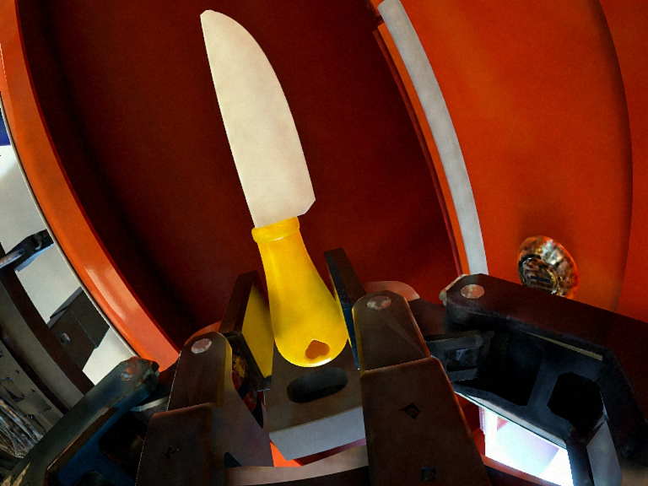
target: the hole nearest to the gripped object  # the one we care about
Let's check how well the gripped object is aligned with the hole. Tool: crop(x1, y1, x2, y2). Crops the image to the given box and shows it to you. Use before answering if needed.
crop(140, 80, 520, 460)
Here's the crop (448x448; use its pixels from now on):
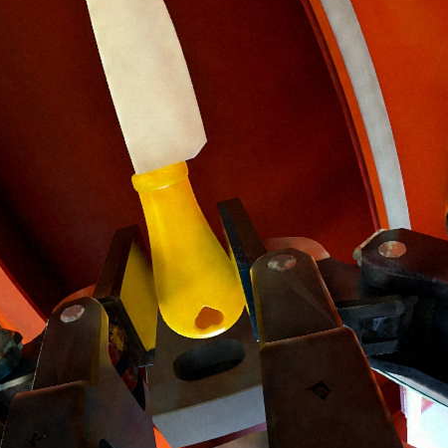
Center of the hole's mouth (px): (208, 359)
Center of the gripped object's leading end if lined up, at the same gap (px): (195, 325)
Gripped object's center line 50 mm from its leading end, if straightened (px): (166, 189)
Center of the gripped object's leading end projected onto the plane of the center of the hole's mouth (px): (224, 363)
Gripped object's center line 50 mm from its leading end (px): (165, 187)

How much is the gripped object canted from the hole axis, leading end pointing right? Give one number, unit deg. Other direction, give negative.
0
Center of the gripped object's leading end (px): (212, 329)

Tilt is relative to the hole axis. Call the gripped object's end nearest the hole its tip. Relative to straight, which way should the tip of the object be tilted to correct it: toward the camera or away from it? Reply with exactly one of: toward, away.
away

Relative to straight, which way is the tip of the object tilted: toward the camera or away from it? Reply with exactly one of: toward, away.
toward

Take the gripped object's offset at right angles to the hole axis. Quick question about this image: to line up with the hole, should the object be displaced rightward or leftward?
It should be displaced leftward.

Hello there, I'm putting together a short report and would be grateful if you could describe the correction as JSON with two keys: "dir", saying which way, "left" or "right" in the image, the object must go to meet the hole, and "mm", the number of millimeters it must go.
{"dir": "left", "mm": 4.8}
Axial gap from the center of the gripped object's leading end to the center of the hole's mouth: 17.7 mm

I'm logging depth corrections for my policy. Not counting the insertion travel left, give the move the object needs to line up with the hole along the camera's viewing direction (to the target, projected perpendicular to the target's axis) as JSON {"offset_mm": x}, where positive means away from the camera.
{"offset_mm": 4.8}

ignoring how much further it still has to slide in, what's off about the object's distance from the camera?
it's too close
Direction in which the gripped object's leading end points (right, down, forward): [0.25, 0.92, 0.30]
